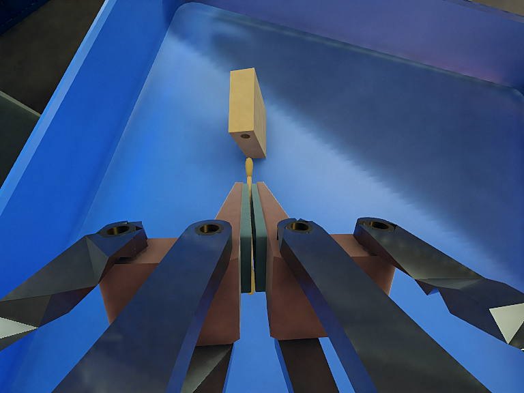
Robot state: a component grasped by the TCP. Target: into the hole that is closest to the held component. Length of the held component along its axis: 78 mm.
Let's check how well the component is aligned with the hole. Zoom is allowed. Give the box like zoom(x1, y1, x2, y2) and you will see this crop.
zoom(200, 110, 310, 220)
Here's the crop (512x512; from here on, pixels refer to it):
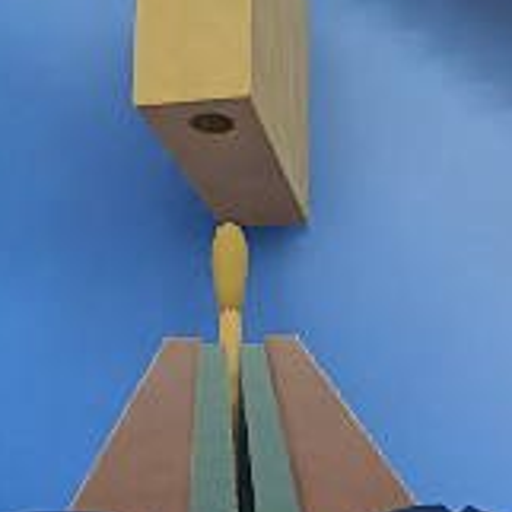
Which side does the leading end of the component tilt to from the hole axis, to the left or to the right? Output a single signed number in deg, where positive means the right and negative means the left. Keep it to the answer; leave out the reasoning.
-1
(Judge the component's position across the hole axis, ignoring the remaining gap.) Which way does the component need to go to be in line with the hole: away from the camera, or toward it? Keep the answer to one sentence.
It needs to go toward the camera.
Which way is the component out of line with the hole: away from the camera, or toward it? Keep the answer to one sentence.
It is out of line away from the camera.
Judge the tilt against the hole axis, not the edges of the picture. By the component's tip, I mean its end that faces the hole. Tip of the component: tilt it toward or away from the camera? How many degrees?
Toward, 11°
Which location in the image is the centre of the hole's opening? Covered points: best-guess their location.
[212, 123]
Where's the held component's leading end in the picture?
[229, 225]
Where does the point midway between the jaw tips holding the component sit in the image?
[232, 427]
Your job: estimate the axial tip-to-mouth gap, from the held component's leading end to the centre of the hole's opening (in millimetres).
12.7 mm
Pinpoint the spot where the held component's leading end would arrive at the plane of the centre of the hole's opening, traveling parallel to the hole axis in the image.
[230, 137]
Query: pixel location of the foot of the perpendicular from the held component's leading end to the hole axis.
[210, 214]
